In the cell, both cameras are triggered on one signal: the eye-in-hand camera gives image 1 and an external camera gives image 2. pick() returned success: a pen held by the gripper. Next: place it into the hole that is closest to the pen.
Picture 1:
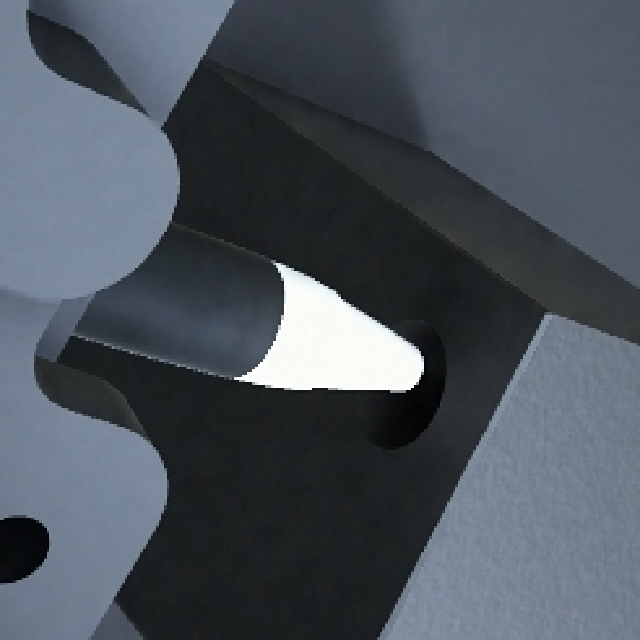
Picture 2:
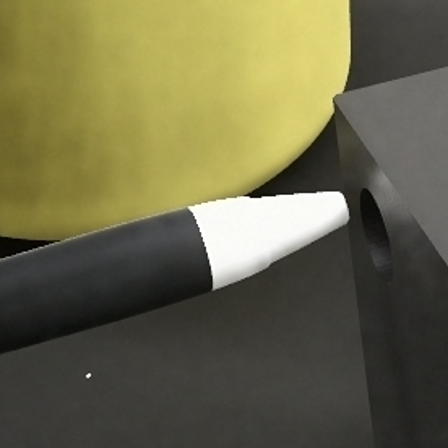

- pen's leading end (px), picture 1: (410, 369)
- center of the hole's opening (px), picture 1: (400, 384)
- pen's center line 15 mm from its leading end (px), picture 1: (277, 327)
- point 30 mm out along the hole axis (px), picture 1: (132, 298)
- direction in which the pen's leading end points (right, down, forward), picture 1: [0.77, 0.32, 0.56]
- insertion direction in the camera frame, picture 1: [0.75, 0.32, 0.58]
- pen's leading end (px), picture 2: (344, 206)
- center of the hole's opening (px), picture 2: (376, 236)
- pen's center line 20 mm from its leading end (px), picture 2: (185, 252)
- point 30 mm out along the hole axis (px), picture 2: (136, 299)
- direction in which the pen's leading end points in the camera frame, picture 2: [0.93, -0.27, 0.25]
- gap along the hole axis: 2.9 mm
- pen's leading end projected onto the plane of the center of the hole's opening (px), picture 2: (366, 200)
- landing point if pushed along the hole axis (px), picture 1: (433, 377)
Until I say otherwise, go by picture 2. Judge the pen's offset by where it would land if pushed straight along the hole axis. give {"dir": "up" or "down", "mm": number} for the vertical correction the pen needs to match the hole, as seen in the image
{"dir": "down", "mm": 4.4}
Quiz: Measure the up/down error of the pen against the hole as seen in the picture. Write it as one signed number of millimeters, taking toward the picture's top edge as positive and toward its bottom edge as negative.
+4.4 mm
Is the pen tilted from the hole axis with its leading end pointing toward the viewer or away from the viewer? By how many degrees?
0.2 degrees toward
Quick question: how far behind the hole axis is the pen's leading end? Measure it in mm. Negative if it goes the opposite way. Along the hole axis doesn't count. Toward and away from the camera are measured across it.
0.1
